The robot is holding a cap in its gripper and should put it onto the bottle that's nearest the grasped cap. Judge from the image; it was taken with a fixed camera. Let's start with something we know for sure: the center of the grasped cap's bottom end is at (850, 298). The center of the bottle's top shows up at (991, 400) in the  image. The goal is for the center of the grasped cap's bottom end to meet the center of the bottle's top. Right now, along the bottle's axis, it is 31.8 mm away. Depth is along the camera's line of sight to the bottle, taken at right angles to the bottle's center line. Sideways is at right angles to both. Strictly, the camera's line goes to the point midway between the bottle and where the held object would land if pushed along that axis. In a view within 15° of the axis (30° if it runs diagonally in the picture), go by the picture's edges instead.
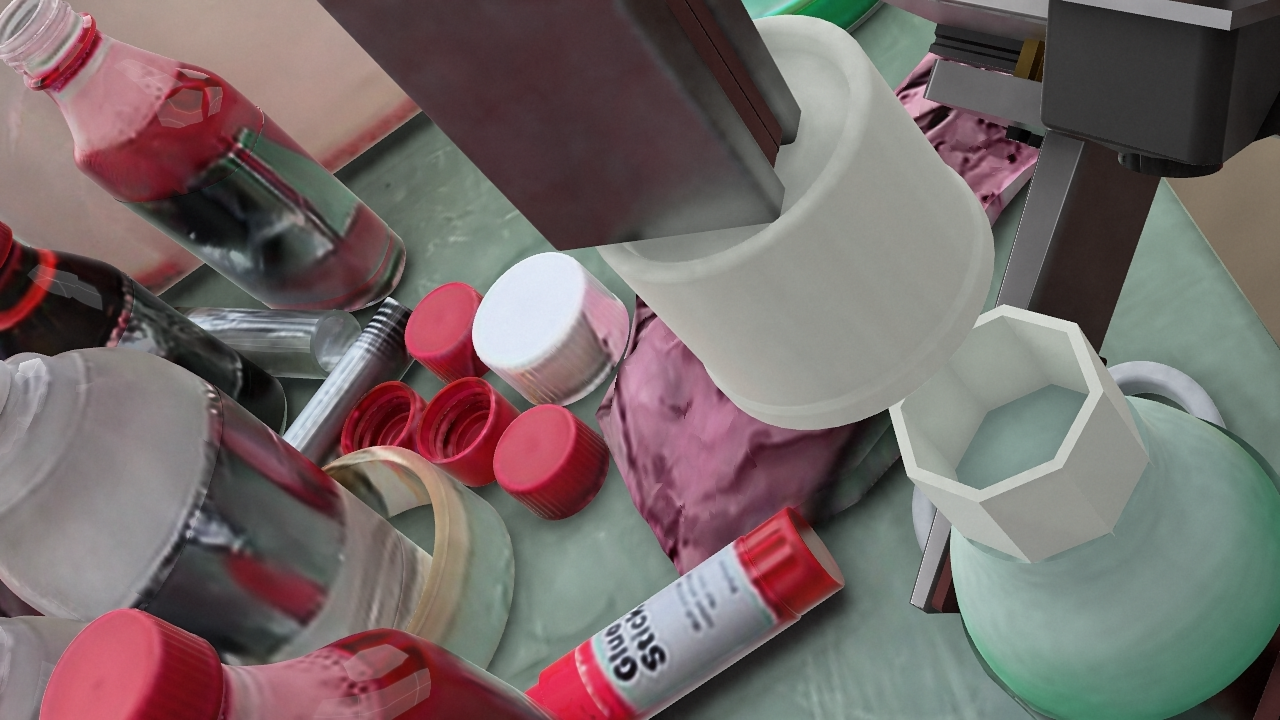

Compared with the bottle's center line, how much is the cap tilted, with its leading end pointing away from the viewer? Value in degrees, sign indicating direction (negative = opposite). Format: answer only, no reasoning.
-1

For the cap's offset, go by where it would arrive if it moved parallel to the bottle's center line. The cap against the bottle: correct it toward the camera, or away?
away

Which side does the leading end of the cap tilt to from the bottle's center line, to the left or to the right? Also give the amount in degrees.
0°

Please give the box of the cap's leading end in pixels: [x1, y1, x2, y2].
[715, 171, 999, 436]

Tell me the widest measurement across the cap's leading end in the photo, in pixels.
316 px

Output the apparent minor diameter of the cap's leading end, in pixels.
225 px

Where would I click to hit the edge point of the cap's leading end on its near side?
(925, 394)

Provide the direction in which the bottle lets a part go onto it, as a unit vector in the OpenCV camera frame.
[0.53, 0.49, 0.69]

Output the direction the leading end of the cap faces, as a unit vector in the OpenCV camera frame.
[0.54, 0.51, 0.67]

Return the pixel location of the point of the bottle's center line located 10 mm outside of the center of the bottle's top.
(957, 356)
